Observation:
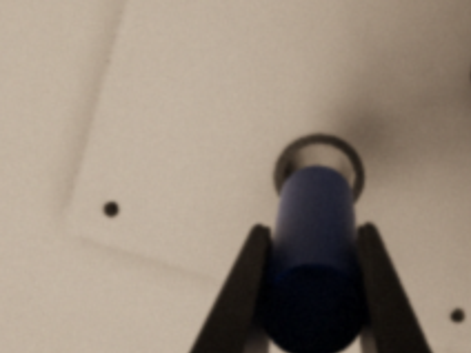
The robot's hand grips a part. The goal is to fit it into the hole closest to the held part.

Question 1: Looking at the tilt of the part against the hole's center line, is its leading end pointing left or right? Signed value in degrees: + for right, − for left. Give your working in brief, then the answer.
Leading end at (316, 199)
30 mm back along its center line: (314, 258)
If it were straight, that would be at (316, 256)
The difference has a component of 1.4 px left
At about 5.6 px/mm, that's 1.4 / 5.6 = 0.2 mm
Its tail end leans asin(0.2 / 30) = 0° that way
Answer: 0
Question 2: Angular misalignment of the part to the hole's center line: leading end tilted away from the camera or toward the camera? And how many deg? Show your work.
If it were straight, the part would be seen about 20° from end-on
It's seen about 20° from end-on
Its tail end leans 20 - 20 = 0°
Answer: 0°
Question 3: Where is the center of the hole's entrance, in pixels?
(319, 177)
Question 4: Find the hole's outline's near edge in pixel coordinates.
(319, 143)
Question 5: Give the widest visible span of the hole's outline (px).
71
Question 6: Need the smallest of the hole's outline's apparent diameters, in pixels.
67
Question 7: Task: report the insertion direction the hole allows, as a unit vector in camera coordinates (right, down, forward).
[-0.02, -0.22, 0.98]
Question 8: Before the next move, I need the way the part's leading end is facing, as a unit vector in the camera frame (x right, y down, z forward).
[-0.01, -0.23, 0.97]
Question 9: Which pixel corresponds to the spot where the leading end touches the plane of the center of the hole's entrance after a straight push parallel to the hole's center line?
(316, 177)
